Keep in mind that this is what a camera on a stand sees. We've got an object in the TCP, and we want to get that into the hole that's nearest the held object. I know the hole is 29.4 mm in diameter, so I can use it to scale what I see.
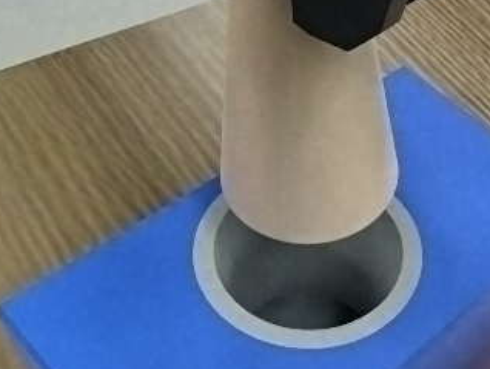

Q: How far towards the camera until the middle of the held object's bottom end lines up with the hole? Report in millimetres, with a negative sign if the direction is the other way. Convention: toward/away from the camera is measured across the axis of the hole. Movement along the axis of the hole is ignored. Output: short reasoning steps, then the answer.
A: Bottom at (310, 172), hole at (309, 247)
Gap along the axis ≈ 17.4 mm
Pushed straight in, it lands at (307, 246)
Its miss has a component of 1.1 px farther from the camera
Scale that way ≈ 5.19 px/mm
Offset = 1.1 / 5.19 = 0.2 mm
=> 0.2

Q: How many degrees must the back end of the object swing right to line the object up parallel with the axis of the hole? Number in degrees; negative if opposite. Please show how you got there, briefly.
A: Bottom at (310, 172)
20 mm back along its center line: (302, 65)
If it were straight, that would be at (315, 60)
The difference has a component of 12.3 px left
At about 8.55 px/mm, that's 12.3 / 8.55 = 1.4 mm
Its back end leans asin(1.4 / 20) = 4° that way, so its bottom points right
=> 4

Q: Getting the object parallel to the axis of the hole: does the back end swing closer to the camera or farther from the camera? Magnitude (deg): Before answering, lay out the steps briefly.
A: If it were straight, the object would be seen about 41° from end-on
It's seen about 39° from end-on
Its back end leans 41 - 39 = 2° closer to the camera, so its bottom points farther from the camera
=> Farther, 2°

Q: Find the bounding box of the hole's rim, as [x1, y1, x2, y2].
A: [213, 176, 403, 330]

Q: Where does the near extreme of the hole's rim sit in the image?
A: (306, 330)

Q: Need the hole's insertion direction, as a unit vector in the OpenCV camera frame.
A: [-0.12, 0.61, 0.79]

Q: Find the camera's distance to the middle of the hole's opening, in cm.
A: 12.2 cm
